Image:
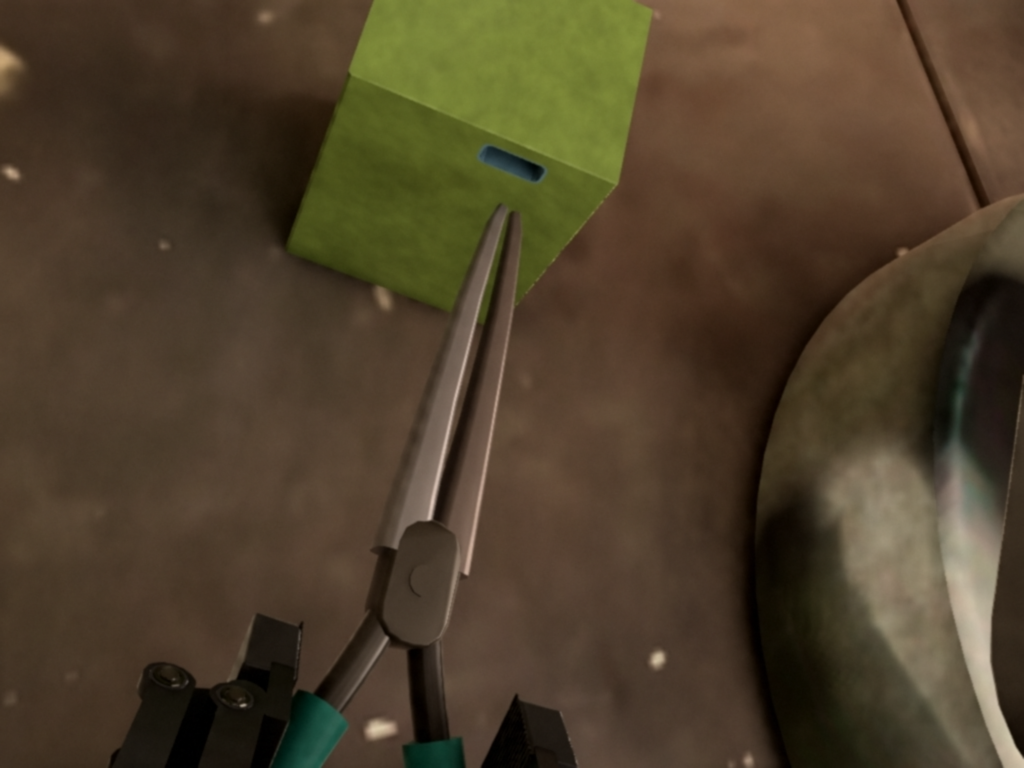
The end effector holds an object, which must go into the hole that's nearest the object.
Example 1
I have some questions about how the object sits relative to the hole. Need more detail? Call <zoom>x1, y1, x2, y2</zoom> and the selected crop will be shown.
<zoom>410, 40, 720, 350</zoom>
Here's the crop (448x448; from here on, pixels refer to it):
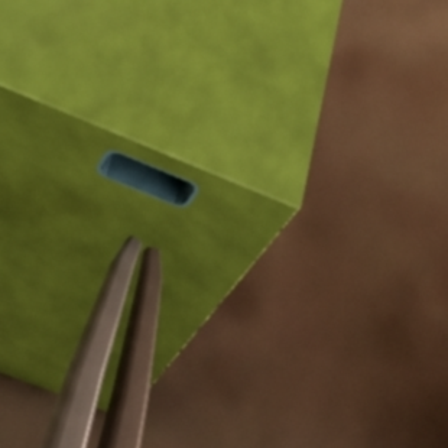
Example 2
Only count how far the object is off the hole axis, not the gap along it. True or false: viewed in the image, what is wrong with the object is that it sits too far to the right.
True
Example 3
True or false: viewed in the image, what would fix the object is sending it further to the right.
False
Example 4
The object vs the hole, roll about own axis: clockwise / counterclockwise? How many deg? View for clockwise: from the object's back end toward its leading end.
clockwise, 9.0°
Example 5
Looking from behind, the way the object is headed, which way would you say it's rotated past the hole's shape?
Clockwise.
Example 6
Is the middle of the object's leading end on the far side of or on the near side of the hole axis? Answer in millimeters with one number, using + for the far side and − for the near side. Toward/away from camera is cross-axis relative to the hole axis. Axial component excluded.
7.8
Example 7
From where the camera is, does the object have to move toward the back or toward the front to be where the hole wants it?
front
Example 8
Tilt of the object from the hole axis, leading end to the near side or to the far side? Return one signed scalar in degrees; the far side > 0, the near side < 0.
-1.5
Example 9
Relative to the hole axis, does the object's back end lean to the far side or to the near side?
far side
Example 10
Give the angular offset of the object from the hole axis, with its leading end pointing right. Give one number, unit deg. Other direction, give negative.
-0.3
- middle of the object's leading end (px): (142, 245)
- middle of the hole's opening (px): (147, 179)
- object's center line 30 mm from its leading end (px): (100, 415)
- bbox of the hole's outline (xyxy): [97, 150, 198, 207]
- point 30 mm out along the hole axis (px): (104, 345)
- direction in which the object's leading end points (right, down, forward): [0.20, -0.89, 0.42]
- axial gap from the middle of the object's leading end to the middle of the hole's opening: 6.3 mm
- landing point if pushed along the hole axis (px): (151, 212)
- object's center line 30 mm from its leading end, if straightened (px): (100, 412)
